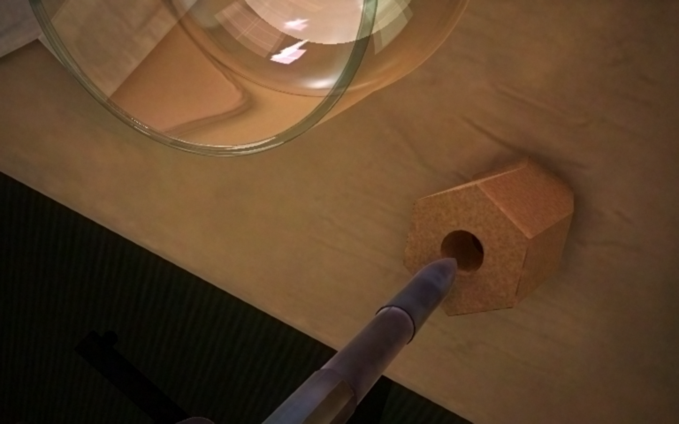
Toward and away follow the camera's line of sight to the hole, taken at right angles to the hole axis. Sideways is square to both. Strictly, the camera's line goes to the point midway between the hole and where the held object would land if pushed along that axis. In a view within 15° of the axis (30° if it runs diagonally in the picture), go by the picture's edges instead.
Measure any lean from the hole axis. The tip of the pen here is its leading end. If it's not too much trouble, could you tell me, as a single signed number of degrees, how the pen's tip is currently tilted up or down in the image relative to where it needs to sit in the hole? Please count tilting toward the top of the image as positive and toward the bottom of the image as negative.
+7°

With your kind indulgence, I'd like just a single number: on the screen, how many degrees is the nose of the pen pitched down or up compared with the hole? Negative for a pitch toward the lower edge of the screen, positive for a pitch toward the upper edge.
+7°

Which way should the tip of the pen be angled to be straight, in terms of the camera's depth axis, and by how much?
Toward the camera, 7°

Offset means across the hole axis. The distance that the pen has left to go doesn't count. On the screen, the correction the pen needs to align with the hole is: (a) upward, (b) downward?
(a) upward

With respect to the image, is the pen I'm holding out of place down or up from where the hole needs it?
down

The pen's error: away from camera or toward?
Away from the camera.
